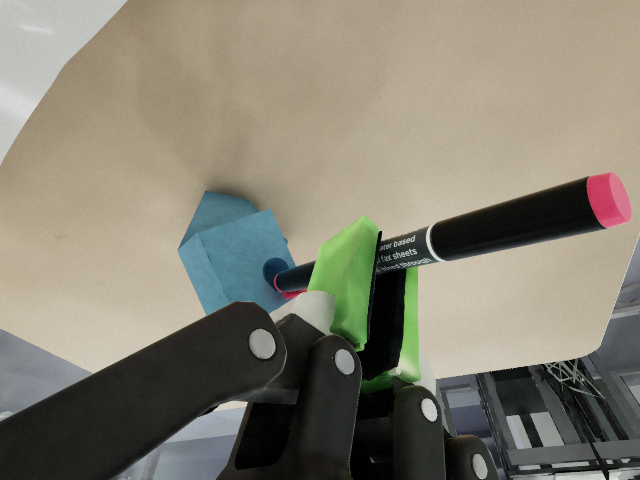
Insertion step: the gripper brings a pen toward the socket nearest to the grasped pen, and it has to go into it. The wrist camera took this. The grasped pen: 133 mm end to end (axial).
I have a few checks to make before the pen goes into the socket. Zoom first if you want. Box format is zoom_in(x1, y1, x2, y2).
zoom_in(240, 240, 340, 340)
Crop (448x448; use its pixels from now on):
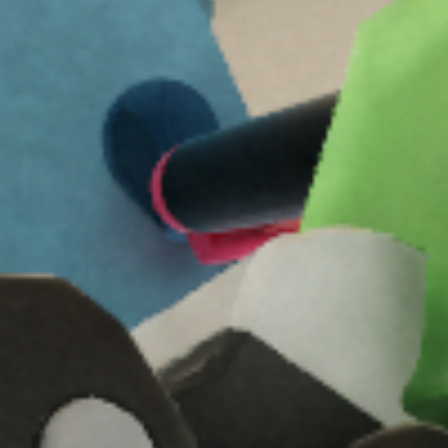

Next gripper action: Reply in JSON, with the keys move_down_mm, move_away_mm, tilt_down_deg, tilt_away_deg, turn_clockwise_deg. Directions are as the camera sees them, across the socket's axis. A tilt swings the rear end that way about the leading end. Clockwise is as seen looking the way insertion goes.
{"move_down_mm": -5.8, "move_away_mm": -0.3, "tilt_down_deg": -1, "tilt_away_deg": 4, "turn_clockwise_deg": 0}

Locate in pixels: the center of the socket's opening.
(170, 156)

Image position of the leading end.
(196, 202)

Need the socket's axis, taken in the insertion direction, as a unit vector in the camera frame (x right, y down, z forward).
[-0.58, 0.24, 0.78]

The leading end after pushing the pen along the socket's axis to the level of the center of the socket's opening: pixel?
(186, 205)

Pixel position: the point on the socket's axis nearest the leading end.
(179, 153)

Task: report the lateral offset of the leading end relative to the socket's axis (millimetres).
5.8
